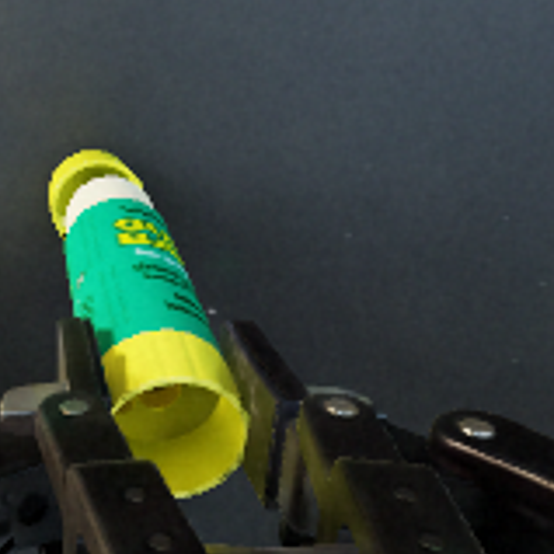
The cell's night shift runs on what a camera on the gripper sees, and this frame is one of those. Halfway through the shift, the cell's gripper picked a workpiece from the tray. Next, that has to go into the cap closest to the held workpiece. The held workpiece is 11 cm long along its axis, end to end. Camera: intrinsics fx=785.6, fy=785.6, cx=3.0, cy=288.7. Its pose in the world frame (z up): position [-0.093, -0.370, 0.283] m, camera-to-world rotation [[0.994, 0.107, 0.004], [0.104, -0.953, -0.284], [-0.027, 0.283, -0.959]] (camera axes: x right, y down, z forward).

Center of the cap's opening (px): (98, 207)
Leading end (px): (107, 213)
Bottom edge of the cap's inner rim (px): (97, 248)
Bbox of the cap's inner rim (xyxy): [56, 164, 141, 248]
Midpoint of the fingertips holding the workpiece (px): (151, 362)
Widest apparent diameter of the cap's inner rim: 86 px
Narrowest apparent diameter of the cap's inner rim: 82 px
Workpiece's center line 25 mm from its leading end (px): (117, 247)
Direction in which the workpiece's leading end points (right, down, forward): [0.00, -0.48, 0.88]
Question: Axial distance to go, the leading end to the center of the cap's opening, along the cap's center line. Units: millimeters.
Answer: Hard to tell from nearly end-on: roughly 0 to 24 mm. A side view would settle it.
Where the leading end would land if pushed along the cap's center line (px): (104, 207)
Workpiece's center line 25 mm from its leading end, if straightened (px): (116, 230)
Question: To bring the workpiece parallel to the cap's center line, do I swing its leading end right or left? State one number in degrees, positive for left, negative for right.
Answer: -1
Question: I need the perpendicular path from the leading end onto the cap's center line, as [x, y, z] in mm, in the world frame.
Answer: [-1.8, -0.2, 0.0]
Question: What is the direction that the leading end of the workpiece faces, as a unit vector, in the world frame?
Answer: [-0.05, 0.21, -0.98]
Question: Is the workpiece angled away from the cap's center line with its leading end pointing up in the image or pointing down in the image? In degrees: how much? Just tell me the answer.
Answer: 12 deg up
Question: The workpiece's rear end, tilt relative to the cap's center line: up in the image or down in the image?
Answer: Down
